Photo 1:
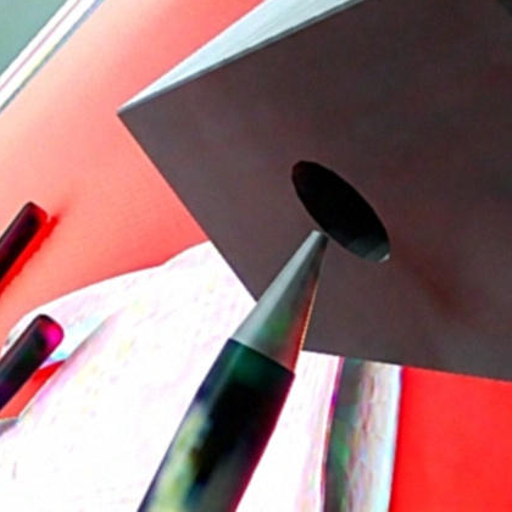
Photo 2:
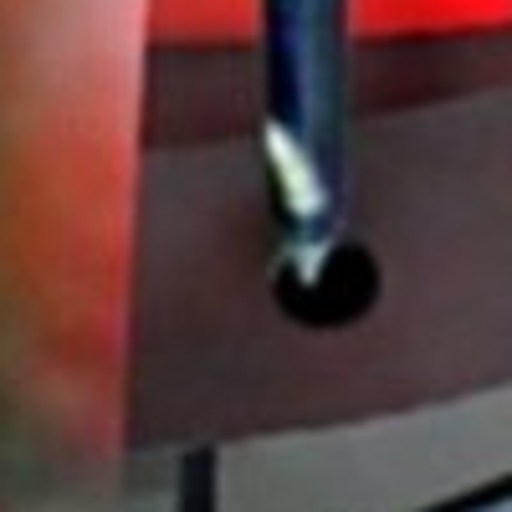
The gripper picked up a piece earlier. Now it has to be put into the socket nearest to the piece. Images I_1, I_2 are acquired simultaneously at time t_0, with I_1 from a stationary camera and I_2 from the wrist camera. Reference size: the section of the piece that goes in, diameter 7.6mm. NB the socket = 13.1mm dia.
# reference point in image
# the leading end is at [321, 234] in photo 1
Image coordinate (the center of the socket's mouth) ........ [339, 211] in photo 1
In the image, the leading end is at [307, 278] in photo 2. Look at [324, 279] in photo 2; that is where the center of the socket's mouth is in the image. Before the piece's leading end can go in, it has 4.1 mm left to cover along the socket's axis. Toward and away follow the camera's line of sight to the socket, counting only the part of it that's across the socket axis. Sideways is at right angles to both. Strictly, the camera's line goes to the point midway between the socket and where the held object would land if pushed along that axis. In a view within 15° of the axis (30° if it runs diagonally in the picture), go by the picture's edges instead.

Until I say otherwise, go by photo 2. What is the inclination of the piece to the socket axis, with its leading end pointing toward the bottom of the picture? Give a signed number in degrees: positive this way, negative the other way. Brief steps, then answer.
Leading end at [307, 278]
30 mm back along its center line: [306, 142]
If it were straight, that would be at [306, 257]
The difference has a component of 118.8 px toward the top of the picture
At about 9.24 px/mm, that's 118.8 / 9.24 = 12.9 mm
Its back end leans asin(12.9 / 30) = 25° that way, so its leading end points toward the bottom of the picture
Answer: 25
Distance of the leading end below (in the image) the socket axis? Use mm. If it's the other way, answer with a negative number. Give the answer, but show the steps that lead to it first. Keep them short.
Leading end at [307, 278], socket at [324, 279]
Gap along the axis ≈ 4.1 mm
Pushed straight in, it lands at [307, 281]
Its miss has a component of 1.4 px toward the bottom of the picture
Scale that way ≈ 7.4 px/mm
Offset = 1.4 / 7.4 = 0.2 mm
Answer: 0.2
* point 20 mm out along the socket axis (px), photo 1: [197, 325]
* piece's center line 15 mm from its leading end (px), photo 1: [257, 365]
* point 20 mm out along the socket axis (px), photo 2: [325, 266]
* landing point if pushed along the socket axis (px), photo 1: [349, 211]
